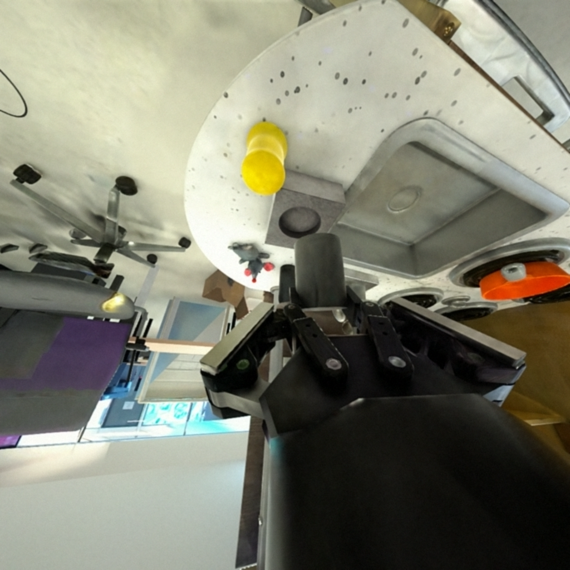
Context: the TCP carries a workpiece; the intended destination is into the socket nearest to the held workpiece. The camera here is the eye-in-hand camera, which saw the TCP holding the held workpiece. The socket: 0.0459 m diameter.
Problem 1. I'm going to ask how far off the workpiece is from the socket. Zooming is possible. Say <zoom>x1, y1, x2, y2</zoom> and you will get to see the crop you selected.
<zoom>210, 100, 420, 310</zoom>
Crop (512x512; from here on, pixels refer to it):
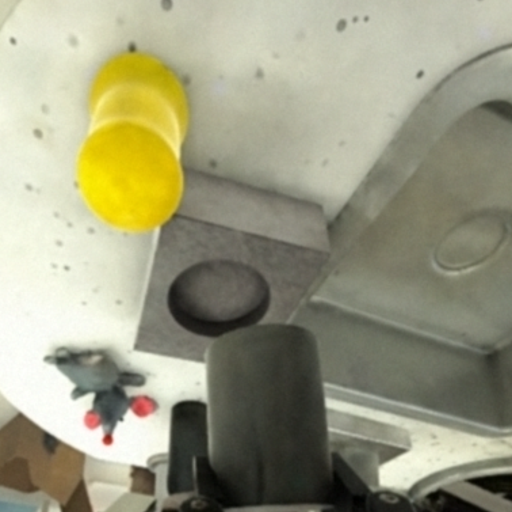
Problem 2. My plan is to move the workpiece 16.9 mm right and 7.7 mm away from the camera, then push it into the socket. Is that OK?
Not yet. That move goes the wrong way. Tilt the workpiece's rear end 15° towards the camera, pivoting on its leading end. Move the workpiece 16.9 mm left and 7.7 mm away from the camera. Then slide it straight in.
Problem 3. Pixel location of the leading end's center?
(260, 350)
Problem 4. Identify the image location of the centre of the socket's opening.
(218, 302)
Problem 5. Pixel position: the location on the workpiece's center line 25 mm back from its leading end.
(265, 412)
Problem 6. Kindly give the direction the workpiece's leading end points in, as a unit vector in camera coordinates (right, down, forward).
[-0.03, -0.98, 0.21]
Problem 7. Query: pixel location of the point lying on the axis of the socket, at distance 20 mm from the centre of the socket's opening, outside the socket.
(218, 337)
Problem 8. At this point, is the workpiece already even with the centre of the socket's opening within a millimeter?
no
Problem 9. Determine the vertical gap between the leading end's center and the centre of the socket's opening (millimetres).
34.8
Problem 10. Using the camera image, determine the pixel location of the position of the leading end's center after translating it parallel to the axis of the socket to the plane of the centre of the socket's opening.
(257, 285)
